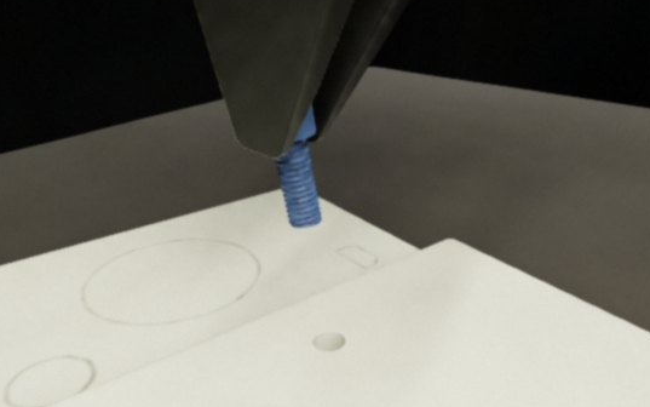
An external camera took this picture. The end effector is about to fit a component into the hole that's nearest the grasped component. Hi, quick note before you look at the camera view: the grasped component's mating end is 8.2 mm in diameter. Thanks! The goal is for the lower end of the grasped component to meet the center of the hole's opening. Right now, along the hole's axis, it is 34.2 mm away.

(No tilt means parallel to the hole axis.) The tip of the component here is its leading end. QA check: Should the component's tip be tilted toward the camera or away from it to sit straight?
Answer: The tip should be tilted 4° away from the camera.

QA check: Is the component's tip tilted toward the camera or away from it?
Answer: The tip is tilted 4° toward the camera.

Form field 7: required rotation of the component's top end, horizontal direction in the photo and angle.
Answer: Right, 7°

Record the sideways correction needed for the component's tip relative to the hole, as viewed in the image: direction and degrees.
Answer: Left, 7°

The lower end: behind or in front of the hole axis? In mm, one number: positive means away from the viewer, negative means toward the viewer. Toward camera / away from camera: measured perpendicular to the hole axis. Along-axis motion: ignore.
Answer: 4.3

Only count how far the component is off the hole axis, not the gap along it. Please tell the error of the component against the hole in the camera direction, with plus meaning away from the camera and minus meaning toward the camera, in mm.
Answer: +4.3 mm

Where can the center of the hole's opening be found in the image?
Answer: (329, 340)

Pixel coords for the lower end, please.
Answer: (305, 221)

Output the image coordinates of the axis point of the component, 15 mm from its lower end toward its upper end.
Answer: (293, 160)

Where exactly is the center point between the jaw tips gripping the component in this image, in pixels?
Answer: (282, 145)

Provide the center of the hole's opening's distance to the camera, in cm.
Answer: 14.7 cm

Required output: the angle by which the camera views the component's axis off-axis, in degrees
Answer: 70 degrees

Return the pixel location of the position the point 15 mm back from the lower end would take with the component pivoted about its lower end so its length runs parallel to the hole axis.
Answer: (301, 160)

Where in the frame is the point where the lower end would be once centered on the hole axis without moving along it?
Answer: (323, 228)

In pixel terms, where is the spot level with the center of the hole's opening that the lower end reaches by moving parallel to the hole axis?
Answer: (313, 332)
